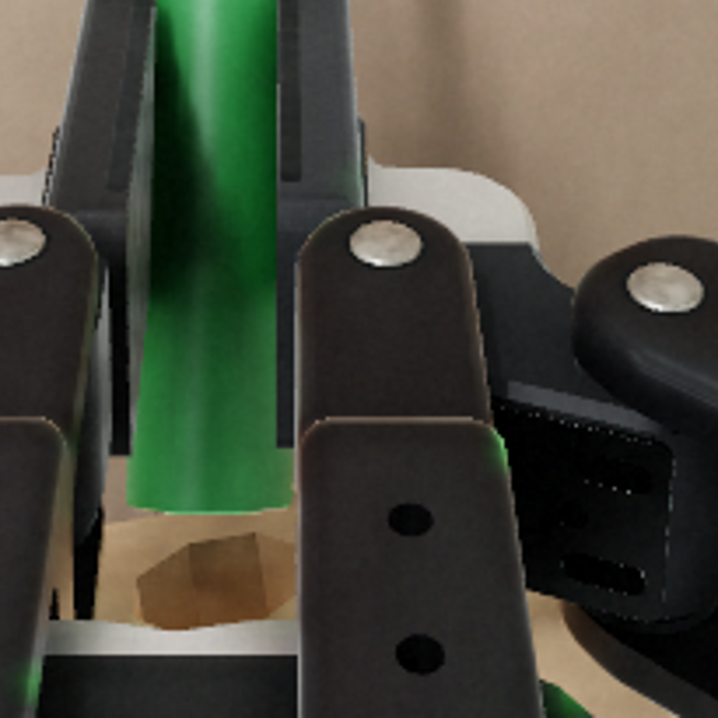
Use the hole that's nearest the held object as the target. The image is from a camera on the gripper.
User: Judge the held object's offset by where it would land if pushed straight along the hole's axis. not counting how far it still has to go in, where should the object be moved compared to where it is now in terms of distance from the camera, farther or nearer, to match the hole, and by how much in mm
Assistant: farther, 4 mm
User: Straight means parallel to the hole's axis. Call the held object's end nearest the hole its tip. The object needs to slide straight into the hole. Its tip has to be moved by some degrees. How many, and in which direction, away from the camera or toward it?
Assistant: 18 degrees, away from the camera.
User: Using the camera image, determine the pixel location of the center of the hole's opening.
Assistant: (220, 582)
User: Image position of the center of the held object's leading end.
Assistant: (209, 503)
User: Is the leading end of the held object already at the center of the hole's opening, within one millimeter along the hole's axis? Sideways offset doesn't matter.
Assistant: No
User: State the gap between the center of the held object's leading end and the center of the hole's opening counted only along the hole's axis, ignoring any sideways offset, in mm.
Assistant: 9 mm
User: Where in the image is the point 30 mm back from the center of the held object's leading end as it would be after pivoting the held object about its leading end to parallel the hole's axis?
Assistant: (153, 159)
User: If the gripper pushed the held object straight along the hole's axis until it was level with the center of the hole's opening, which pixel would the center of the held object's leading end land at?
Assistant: (226, 605)
